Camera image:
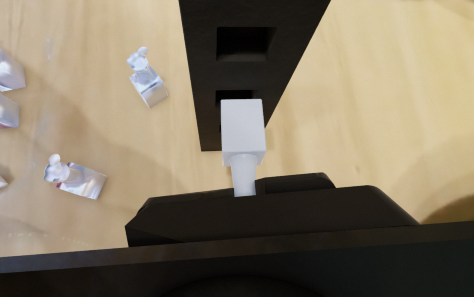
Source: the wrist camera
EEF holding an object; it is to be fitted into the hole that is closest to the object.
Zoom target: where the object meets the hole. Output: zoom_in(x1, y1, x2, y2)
zoom_in(120, 70, 320, 270)
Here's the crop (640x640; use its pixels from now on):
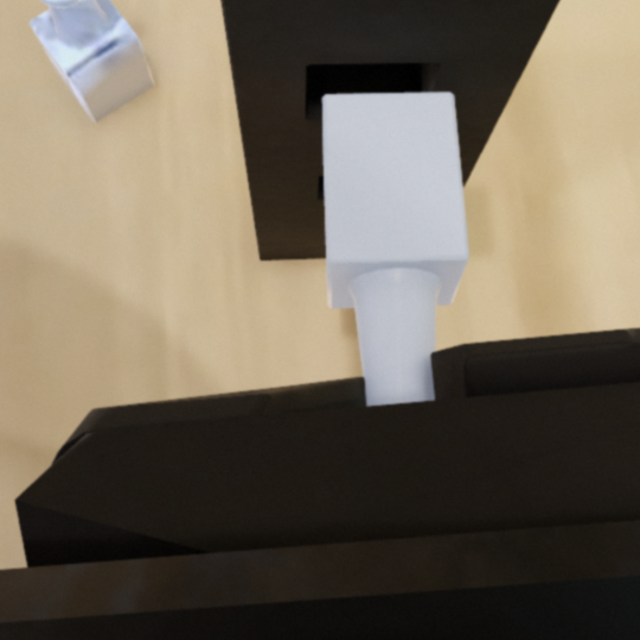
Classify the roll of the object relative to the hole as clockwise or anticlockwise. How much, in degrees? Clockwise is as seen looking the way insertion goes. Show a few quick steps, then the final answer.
Across its leading end, its midline runs from (322, 126) to (446, 123)
Matched to the hole, that would run from (322, 125) to (446, 124)
So it's rolled about 2° anticlockwise
Final answer: 2° anticlockwise
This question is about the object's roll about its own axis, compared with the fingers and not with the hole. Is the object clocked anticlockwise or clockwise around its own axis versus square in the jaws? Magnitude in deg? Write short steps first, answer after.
Across its leading end, its midline runs from (322, 126) to (446, 123)
Square in the fingers, that would run from (323, 130) to (447, 119)
So it's rolled about 8° clockwise
Final answer: 8° clockwise
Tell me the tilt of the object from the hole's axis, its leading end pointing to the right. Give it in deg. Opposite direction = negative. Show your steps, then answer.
Leading end at (384, 125)
50 mm back along its center line: (400, 378)
If it were straight, that would be at (401, 385)
The difference has a component of 1.2 px to the left
At about 5.71 px/mm, that's 1.2 / 5.71 = 0.2 mm
Its tail end leans asin(0.2 / 50) = 0° that way
Final answer: 0
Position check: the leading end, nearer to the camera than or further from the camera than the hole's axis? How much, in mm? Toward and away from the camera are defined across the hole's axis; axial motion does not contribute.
1.7 mm nearer
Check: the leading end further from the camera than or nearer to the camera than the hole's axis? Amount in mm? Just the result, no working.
1.7 mm nearer
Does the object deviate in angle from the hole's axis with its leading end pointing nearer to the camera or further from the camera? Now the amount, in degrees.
7° further
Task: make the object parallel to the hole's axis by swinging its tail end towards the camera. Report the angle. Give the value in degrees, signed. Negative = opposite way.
-7
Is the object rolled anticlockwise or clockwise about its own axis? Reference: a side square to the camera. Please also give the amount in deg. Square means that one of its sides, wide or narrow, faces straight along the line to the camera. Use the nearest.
5° clockwise
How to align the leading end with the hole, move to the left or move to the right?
left
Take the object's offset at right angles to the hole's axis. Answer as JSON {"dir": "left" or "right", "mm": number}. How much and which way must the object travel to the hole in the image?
{"dir": "left", "mm": 2.7}
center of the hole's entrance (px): (369, 93)
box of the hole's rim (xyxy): [305, 62, 441, 120]
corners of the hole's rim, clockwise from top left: (306, 64), (441, 62), (423, 117), (305, 120)
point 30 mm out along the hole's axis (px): (378, 239)
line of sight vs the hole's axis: 65°
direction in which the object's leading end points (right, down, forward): [-0.05, -0.92, 0.39]
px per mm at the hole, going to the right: 5.1
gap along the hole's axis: 7.7 mm
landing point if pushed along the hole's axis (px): (382, 88)
